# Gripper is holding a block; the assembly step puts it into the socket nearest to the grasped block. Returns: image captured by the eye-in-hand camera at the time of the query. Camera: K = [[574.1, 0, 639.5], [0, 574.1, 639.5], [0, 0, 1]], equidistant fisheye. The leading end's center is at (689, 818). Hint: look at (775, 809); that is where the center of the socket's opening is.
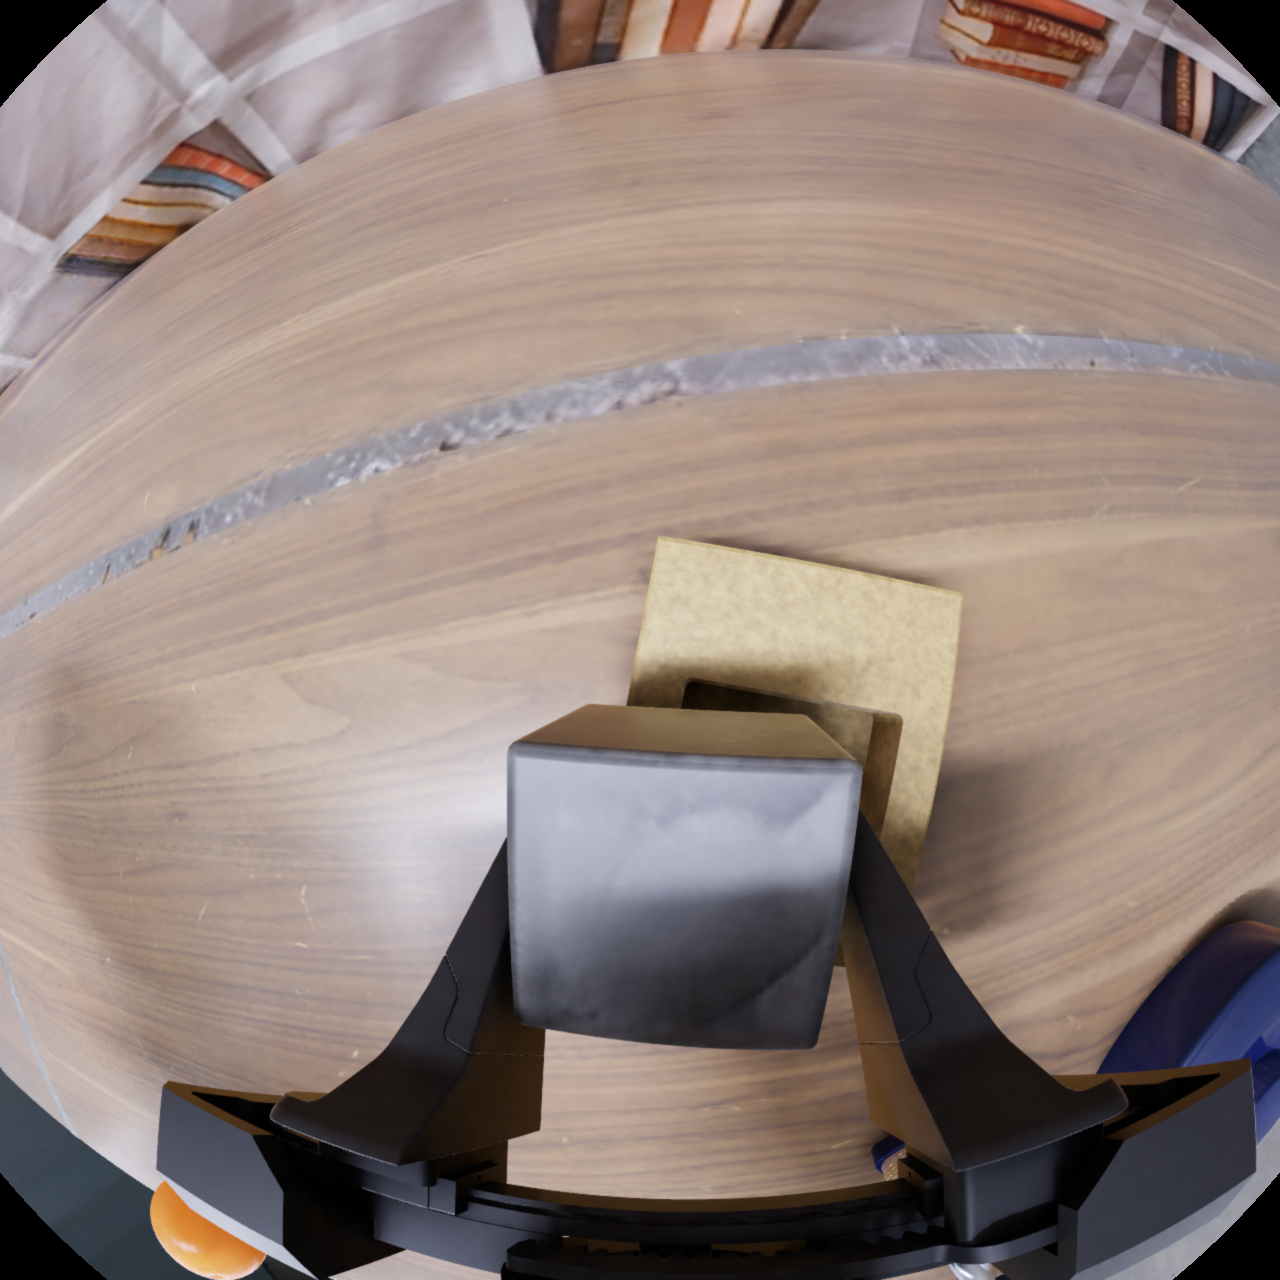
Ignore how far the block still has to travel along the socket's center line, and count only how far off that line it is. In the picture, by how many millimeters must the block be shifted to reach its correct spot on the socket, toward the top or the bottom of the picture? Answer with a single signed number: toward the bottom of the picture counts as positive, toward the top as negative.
-1.1 mm
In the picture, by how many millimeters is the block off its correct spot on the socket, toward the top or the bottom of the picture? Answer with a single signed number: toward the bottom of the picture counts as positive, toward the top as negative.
+1.1 mm
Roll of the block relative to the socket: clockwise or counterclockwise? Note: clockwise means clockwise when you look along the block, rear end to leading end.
Counterclockwise
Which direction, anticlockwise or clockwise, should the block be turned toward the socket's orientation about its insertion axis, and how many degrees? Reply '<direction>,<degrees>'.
clockwise,8
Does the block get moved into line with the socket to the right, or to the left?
right
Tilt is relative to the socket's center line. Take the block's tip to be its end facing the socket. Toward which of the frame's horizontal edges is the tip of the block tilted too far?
Toward the top edge
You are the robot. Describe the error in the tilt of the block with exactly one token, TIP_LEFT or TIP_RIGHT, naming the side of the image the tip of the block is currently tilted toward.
TIP_RIGHT
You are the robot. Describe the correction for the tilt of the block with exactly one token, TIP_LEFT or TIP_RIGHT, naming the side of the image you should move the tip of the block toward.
TIP_LEFT
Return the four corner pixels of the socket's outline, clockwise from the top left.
(683, 675), (904, 714), (856, 928), (640, 896)
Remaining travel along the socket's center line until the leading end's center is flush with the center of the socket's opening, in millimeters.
Unclear from nearly end-on: roughly 1 to 17 mm. A side view would help.
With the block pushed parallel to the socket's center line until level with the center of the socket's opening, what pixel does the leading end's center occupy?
(689, 815)
